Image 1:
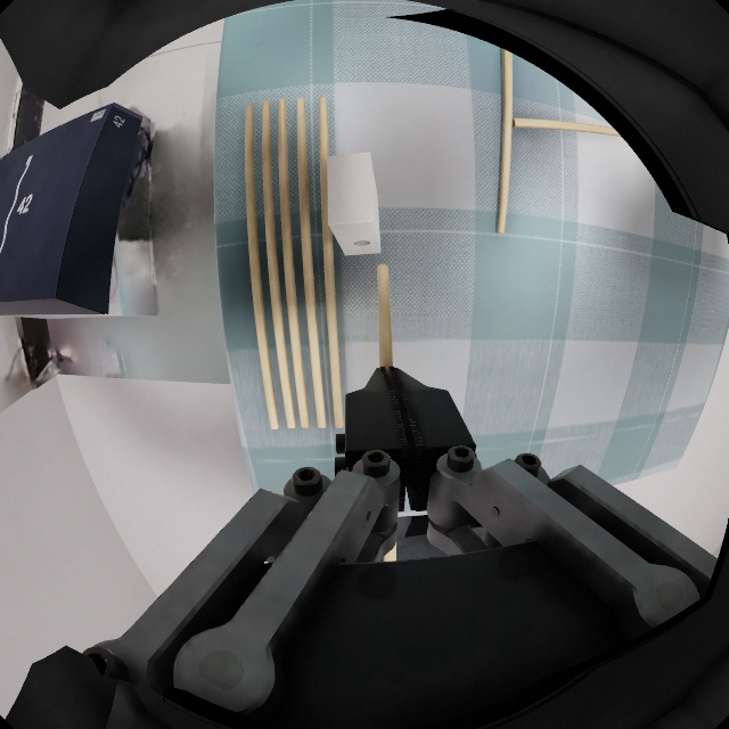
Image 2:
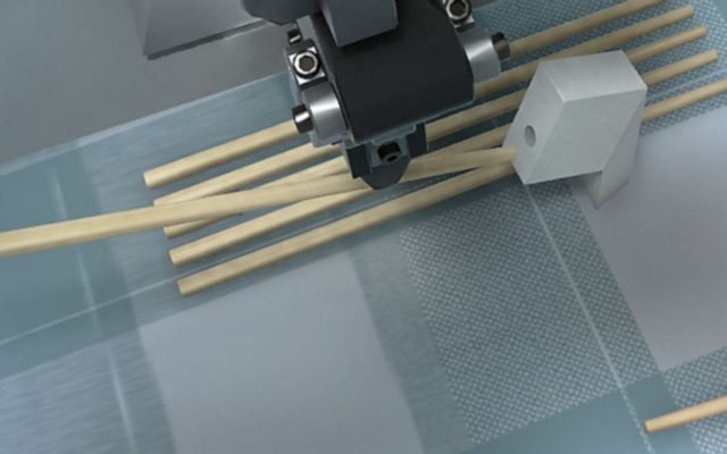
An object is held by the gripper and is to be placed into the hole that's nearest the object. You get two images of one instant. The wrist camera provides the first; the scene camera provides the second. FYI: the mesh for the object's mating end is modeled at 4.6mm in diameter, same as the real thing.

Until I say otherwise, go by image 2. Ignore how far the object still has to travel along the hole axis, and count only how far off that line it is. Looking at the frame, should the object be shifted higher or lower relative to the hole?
Higher

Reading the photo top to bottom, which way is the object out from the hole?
Toward the bottom

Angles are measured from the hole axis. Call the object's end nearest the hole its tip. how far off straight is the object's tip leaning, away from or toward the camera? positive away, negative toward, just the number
-2°

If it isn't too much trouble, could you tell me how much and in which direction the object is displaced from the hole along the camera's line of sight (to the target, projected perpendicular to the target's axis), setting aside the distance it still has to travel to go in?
7.7 mm toward the camera

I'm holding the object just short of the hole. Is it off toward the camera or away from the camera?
It's off toward the camera.
